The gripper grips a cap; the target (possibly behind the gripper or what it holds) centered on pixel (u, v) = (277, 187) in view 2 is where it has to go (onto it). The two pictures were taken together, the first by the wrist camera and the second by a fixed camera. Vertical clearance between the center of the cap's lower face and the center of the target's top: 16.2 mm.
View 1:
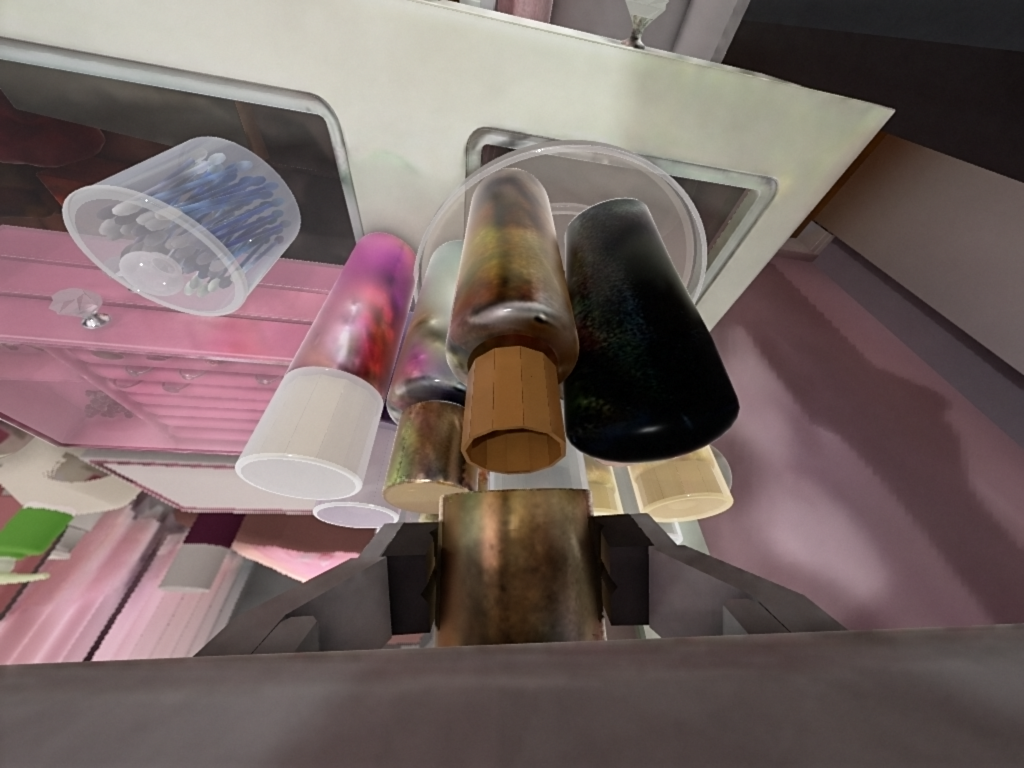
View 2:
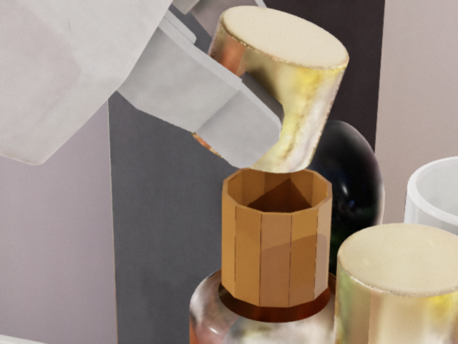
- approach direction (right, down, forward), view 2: [-0.01, 0.90, 0.44]
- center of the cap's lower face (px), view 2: (249, 137)
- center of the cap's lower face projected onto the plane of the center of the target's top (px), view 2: (248, 185)
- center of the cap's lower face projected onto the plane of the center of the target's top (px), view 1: (514, 440)
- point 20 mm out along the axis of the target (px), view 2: (279, 127)
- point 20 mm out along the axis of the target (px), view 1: (516, 518)
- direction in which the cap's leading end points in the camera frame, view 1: [-0.03, -0.93, 0.38]
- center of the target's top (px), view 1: (514, 453)
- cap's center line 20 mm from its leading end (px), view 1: (518, 579)
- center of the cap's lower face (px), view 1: (515, 493)
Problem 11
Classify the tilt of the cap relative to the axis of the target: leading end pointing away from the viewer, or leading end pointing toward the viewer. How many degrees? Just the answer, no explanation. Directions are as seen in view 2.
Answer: 1° away
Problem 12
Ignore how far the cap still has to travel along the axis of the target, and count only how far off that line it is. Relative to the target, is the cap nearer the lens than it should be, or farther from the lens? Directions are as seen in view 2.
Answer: Farther
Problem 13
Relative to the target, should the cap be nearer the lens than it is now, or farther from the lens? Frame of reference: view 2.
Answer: Nearer
